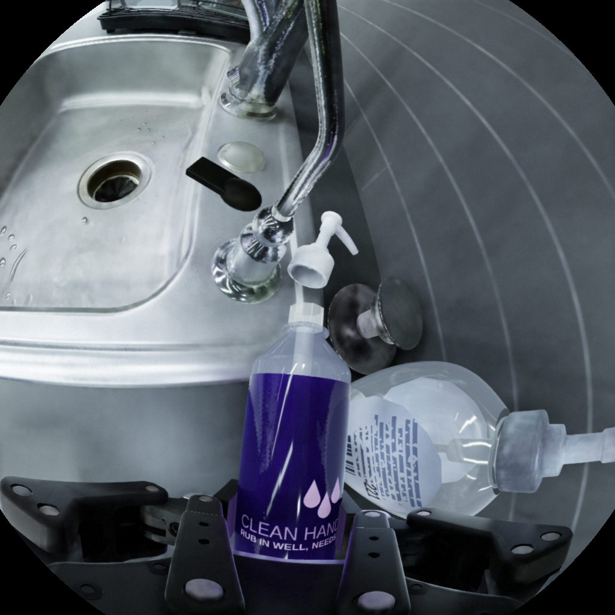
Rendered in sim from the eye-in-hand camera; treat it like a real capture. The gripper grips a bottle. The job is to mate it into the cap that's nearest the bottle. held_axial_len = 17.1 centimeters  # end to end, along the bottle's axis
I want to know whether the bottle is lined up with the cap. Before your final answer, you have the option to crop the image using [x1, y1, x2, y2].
[160, 240, 380, 460]
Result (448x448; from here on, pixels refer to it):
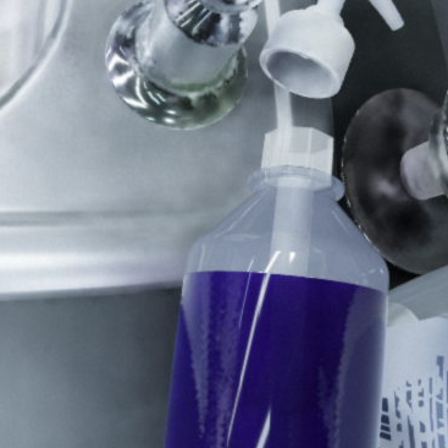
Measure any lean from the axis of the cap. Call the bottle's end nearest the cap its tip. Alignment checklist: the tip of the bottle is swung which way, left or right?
left
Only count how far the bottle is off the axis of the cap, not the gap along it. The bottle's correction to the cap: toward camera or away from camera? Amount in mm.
Away from camera, 2.8 mm.
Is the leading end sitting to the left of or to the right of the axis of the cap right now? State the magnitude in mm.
7.4 mm right
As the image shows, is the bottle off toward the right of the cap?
Yes
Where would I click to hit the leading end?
(300, 141)
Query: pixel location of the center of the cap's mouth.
(298, 74)
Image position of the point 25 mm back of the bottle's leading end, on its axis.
(290, 236)
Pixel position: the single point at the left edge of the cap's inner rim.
(265, 60)
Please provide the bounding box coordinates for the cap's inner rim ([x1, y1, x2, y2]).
[265, 51, 332, 95]
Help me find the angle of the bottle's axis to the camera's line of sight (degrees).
65
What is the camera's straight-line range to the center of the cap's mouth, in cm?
14.4 cm
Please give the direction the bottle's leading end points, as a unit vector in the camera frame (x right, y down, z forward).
[0.09, -0.90, 0.43]
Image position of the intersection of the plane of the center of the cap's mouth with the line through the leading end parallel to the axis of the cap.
(325, 80)
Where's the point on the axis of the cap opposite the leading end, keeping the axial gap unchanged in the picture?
(272, 134)
